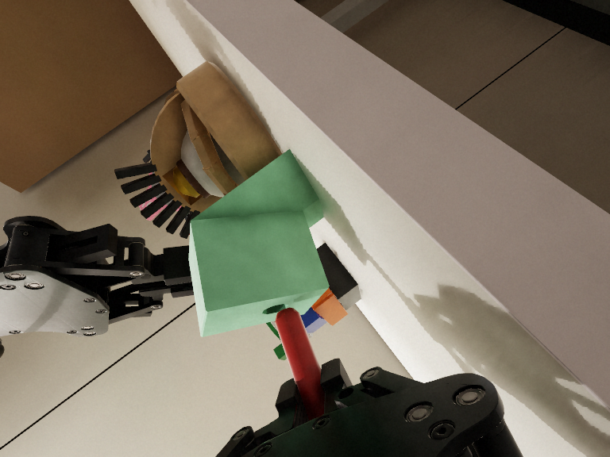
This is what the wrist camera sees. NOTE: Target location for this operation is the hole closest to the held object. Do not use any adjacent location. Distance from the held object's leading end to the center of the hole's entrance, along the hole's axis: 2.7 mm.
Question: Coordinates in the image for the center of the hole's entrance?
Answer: [275, 309]

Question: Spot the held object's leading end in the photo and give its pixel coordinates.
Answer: [284, 311]

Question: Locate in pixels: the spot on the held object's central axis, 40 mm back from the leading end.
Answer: [321, 413]

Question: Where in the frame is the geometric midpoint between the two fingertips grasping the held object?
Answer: [320, 390]

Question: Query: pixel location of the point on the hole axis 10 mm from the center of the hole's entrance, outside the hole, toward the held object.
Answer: [281, 332]

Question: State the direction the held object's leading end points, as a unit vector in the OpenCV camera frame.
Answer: [-0.36, -0.80, 0.48]

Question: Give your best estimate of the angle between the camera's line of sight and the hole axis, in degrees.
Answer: 75°

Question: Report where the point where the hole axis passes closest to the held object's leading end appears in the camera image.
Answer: [276, 315]

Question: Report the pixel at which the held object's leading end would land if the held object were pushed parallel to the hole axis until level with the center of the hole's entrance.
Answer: [283, 305]

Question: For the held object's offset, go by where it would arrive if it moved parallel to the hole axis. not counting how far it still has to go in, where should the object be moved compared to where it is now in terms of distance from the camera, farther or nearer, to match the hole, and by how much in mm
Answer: farther, 2.7 mm

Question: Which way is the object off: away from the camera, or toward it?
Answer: toward

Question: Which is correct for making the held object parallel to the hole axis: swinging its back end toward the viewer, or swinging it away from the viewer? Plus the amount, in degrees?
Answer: away, 4°

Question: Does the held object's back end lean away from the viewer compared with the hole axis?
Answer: no

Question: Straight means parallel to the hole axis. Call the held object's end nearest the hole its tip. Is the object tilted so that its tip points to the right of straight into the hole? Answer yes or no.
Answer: no

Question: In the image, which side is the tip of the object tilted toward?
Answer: Left

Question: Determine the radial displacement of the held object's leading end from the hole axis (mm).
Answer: 4.5 mm
